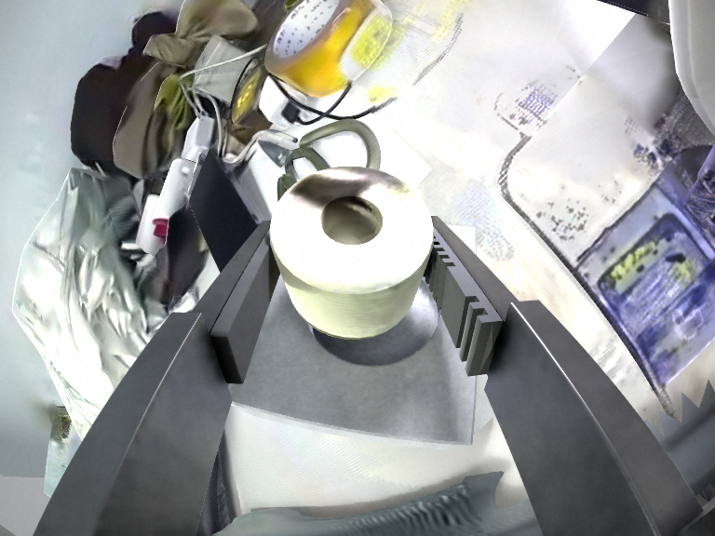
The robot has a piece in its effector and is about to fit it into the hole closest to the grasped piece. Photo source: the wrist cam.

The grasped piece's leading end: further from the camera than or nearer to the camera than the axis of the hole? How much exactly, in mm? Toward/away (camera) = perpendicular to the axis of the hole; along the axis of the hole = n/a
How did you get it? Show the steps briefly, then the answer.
Leading end at (352,279), hole at (372,298)
Gap along the axis ≈ 5.5 mm
Pushed straight in, it lands at (354,287)
Its miss has a component of 13.8 px further from the camera
Scale that way ≈ 2.56 px/mm
Offset = 13.8 / 2.56 = 5.4 mm
So: 5.4 mm further
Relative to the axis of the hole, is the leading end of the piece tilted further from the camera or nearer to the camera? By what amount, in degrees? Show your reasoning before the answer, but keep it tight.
Leading end at (352,279)
30 mm back along its center line: (351,218)
If it were straight, that would be at (339,214)
The difference has a component of 6.1 px nearer to the camera
At about 2.83 px/mm, that's 6.1 / 2.83 = 2.2 mm
Its tail end leans asin(2.2 / 30) = 4° that way, so its leading end points further from the camera
So: 4° further
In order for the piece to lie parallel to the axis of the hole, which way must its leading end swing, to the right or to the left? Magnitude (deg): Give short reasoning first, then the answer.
Leading end at (352,279)
30 mm back along its center line: (351,218)
If it were straight, that would be at (339,214)
The difference has a component of 11.8 px to the right
At about 4.0 px/mm, that's 11.8 / 4.0 = 3.0 mm
Its tail end leans asin(3.0 / 30) = 6° that way, so its leading end points to the left
So: 6° right
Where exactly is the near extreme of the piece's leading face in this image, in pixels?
(361,340)
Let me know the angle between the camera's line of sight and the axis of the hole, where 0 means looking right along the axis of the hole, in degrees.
30
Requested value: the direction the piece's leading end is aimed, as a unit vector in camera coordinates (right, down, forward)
[-0.01, 0.53, 0.85]
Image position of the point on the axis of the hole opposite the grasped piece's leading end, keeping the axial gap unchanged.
(371,290)
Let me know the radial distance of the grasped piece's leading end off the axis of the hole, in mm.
7.6
